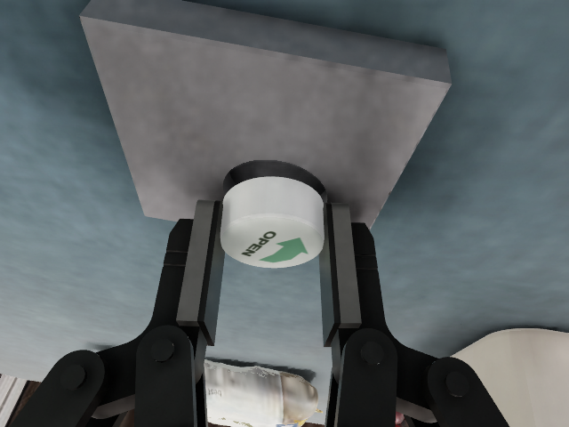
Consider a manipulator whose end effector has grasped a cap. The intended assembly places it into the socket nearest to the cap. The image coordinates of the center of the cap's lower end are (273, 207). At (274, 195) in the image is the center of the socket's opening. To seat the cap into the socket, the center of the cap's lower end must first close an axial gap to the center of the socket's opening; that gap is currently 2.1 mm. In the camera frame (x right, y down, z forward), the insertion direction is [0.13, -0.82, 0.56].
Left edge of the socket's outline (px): (222, 186)
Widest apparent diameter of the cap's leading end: 101 px
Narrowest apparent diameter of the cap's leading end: 57 px
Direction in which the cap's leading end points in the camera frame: [0.01, -0.83, 0.55]
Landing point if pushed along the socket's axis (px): (274, 202)

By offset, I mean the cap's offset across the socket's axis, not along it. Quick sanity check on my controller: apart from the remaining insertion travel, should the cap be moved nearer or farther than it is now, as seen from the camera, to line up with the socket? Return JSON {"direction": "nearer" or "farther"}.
{"direction": "nearer"}

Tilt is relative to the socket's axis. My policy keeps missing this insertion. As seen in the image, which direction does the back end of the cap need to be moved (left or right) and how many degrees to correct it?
Left, 7.2 degrees

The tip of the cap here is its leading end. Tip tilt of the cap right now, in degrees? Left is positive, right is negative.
+7.2°
